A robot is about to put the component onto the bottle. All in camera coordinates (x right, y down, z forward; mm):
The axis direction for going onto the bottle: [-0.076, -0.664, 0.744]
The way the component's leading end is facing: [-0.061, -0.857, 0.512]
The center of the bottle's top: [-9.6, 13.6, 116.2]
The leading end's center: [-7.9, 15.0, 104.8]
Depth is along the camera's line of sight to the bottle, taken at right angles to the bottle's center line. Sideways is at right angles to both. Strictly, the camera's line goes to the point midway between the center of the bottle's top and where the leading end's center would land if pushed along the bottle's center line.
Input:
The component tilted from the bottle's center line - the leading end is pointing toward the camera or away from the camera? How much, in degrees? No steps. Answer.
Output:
toward, 17°

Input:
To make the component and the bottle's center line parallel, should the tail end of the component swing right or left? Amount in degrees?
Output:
0°

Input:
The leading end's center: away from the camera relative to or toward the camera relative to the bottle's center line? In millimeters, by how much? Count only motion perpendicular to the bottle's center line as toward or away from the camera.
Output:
toward, 7 mm

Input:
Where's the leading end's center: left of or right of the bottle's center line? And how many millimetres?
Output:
right, 1 mm
